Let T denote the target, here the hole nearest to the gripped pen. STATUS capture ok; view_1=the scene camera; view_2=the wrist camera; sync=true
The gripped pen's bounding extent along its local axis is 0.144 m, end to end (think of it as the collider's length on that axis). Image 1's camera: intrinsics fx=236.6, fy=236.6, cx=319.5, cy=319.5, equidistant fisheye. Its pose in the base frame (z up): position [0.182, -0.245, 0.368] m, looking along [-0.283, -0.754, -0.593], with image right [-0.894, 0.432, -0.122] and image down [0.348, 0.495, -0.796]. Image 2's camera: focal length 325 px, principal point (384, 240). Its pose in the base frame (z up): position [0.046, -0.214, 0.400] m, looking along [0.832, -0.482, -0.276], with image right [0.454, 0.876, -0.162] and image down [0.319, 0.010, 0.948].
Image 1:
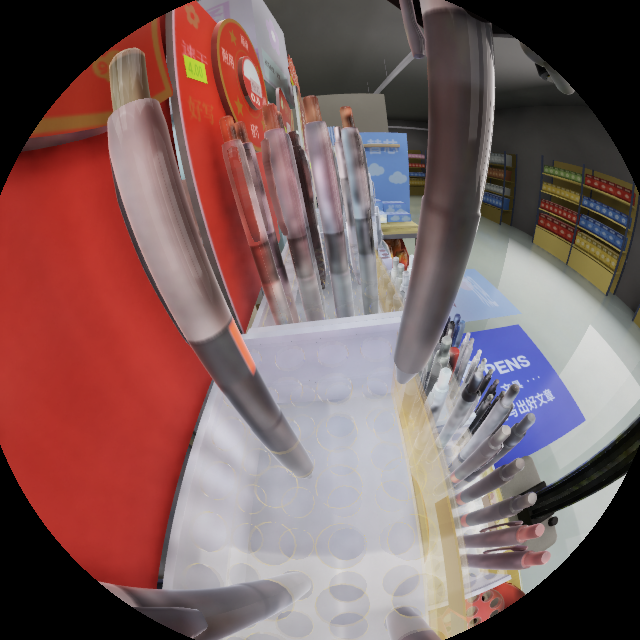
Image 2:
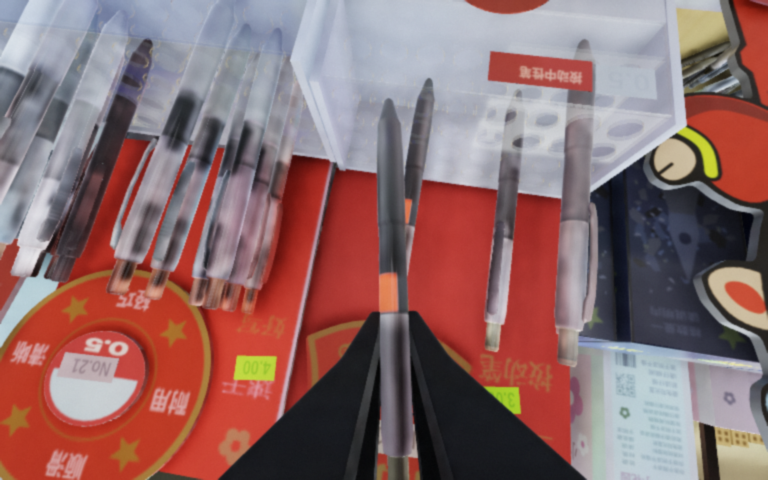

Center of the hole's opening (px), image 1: (384, 381)
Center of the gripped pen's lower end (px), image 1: (401, 380)
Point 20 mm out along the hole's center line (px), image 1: (388, 338)
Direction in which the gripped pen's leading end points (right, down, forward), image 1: [0.09, 0.68, 0.73]
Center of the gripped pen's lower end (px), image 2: (388, 99)
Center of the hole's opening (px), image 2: (383, 103)
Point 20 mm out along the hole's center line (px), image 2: (376, 141)
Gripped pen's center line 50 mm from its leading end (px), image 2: (391, 207)
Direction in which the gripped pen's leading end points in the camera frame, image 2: [-0.02, -0.95, 0.31]
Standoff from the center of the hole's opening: 2.5 mm
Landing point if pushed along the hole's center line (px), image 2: (389, 95)
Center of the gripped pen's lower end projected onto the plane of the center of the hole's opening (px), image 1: (400, 384)
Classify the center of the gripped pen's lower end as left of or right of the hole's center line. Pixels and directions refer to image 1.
Right
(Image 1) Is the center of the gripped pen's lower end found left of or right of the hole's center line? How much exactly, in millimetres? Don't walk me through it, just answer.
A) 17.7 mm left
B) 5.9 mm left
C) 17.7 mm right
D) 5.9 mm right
D
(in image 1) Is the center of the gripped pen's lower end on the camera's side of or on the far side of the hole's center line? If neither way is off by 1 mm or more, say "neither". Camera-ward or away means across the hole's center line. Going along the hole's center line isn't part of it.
neither
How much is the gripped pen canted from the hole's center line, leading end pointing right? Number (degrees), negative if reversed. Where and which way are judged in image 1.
-5
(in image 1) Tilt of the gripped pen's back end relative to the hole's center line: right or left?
Right
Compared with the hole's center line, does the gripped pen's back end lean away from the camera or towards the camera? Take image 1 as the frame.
Towards
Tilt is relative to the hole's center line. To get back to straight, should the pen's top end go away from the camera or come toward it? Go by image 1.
Away
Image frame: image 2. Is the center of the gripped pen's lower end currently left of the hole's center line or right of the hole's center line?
Right
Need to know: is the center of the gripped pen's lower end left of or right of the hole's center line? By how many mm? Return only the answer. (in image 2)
Right, 1.7 mm
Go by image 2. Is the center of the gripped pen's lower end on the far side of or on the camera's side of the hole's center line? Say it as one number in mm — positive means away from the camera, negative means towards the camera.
-5.7
